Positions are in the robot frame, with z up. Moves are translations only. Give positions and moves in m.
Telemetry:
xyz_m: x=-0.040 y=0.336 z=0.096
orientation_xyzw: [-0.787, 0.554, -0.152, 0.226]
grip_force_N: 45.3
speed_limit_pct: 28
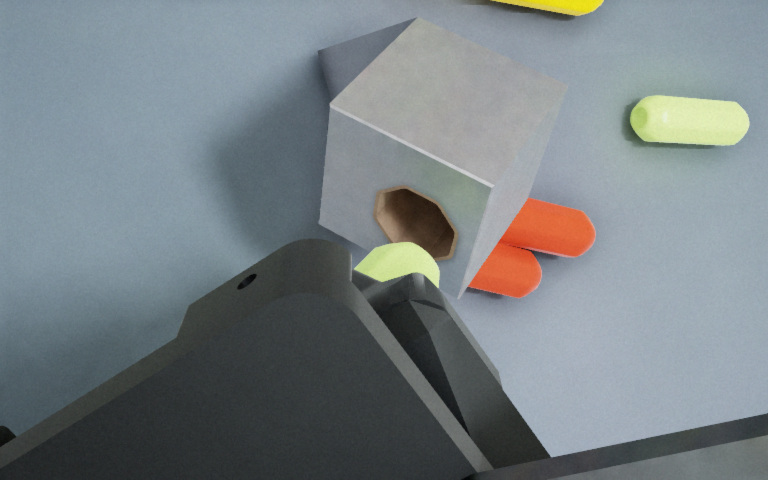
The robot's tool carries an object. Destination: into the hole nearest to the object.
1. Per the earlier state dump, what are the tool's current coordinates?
x=-0.040 y=0.336 z=0.096
